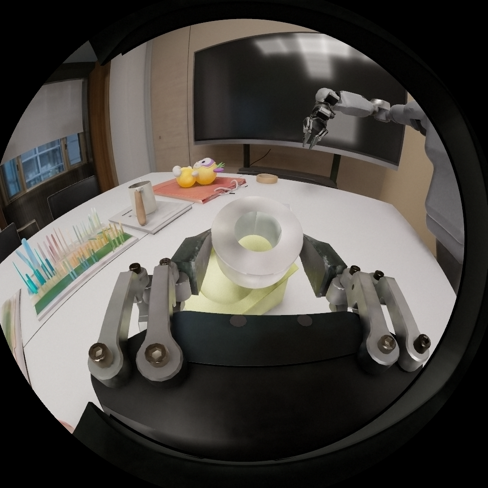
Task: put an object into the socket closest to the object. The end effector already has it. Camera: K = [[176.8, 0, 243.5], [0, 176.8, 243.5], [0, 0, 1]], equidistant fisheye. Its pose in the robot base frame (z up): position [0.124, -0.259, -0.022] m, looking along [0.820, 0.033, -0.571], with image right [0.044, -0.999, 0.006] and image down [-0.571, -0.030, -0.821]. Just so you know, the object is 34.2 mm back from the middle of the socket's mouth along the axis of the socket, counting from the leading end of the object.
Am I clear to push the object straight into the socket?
No. Swing the object's tail end 4° toward the camera, pivoting on its leading end. Move the object 25.2 mm left and 8.8 mm toward the camera. Then slide it straight in.

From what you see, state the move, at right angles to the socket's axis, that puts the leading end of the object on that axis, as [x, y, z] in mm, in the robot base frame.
[-8.8, 24.9, -3.8]

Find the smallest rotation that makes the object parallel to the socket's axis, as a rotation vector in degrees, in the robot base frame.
[1, -4, 0]
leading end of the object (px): (254, 251)
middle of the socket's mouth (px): (225, 271)
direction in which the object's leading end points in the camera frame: [-0.03, 0.47, 0.88]
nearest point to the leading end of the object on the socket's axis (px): (222, 260)
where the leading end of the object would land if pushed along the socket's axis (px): (251, 263)
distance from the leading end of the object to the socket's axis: 26.7 mm
